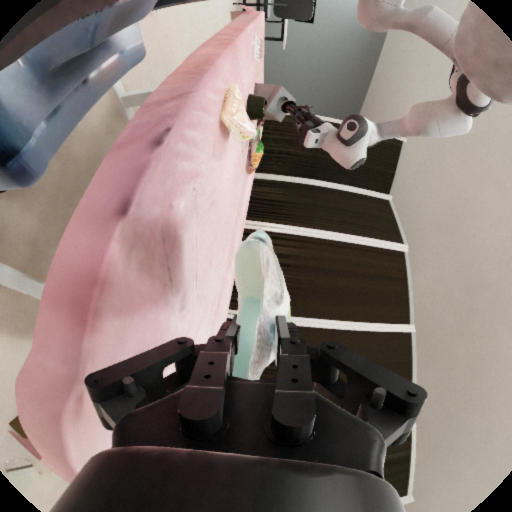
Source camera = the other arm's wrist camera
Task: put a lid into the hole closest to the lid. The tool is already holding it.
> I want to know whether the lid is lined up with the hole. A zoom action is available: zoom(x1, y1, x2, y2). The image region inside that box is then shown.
zoom(230, 50, 330, 150)
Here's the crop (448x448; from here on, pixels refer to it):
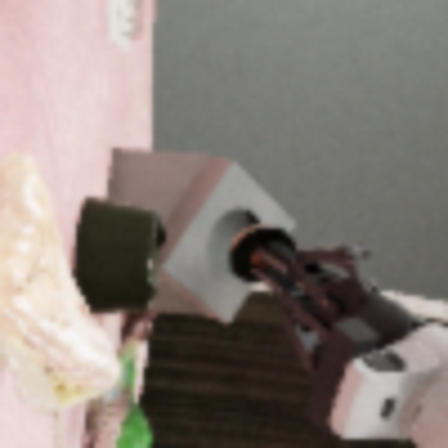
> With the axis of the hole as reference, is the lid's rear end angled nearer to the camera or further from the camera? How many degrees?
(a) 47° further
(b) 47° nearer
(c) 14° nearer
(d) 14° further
c
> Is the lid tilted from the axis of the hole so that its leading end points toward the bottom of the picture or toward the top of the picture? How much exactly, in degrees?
up, 22°
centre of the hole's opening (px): [235, 242]
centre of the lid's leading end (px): [257, 248]
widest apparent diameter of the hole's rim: 70 px
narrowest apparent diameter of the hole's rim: 52 px
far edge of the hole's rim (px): [259, 250]
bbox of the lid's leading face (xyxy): [229, 224, 285, 272]
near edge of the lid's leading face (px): [234, 238]
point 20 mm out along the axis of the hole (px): [251, 247]
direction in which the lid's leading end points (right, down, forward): [-0.28, -0.89, 0.35]
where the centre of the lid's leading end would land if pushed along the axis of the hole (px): [236, 241]
